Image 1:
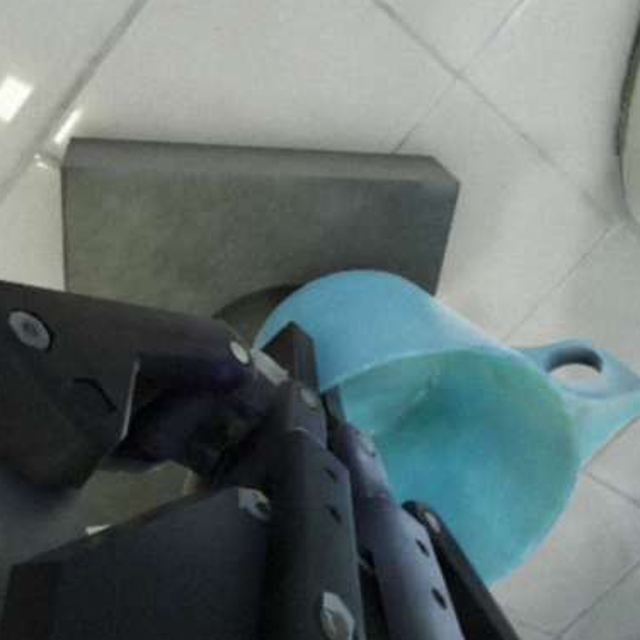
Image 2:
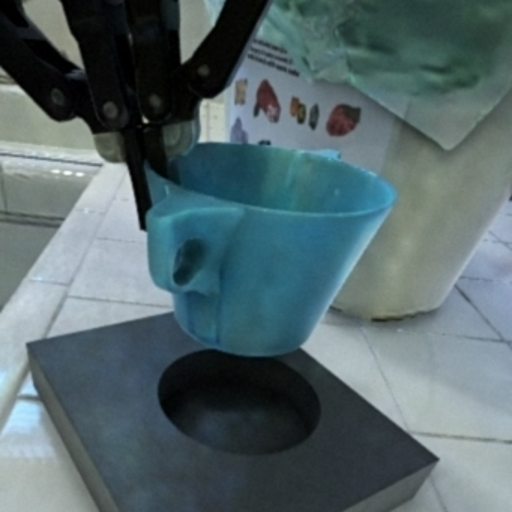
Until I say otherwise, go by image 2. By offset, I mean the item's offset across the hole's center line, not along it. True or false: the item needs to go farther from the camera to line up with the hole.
False
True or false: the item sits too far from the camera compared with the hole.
True
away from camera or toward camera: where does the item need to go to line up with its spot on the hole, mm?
toward camera, 29 mm
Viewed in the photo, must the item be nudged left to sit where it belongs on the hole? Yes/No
No
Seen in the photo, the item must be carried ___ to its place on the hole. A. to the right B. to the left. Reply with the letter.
A
